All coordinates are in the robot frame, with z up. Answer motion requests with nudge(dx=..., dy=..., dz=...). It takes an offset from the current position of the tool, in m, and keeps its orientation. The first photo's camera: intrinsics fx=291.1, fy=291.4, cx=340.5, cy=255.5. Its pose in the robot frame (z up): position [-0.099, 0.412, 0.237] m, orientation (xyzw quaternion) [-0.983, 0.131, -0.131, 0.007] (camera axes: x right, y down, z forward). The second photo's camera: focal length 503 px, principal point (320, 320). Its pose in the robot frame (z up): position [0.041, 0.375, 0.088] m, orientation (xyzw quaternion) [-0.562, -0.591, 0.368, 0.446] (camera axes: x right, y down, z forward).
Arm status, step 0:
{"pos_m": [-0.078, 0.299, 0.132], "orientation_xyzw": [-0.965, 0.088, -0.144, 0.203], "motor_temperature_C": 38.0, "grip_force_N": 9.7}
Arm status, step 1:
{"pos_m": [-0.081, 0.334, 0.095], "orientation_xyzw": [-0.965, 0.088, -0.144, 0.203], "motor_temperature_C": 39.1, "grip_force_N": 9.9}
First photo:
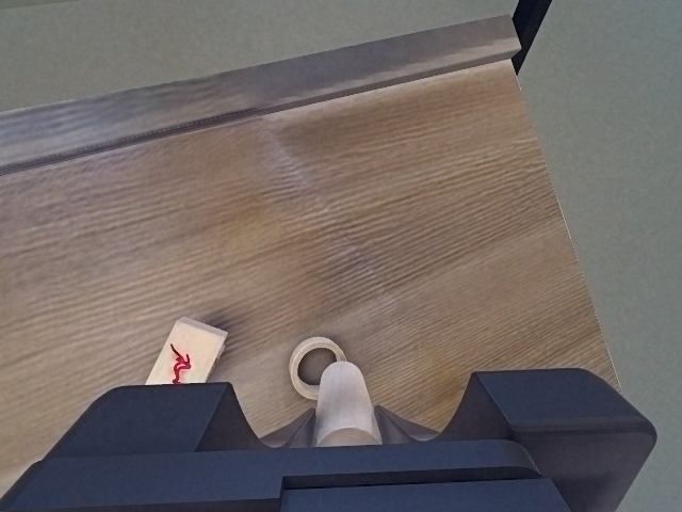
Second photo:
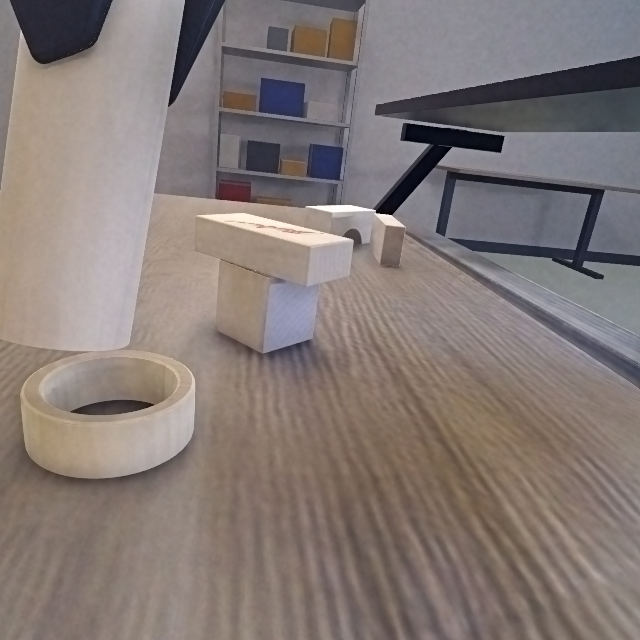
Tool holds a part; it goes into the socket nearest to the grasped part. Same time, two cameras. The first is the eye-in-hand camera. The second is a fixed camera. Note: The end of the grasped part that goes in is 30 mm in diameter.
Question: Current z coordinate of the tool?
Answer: 0.095
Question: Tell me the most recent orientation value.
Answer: [-0.965, 0.088, -0.144, 0.203]
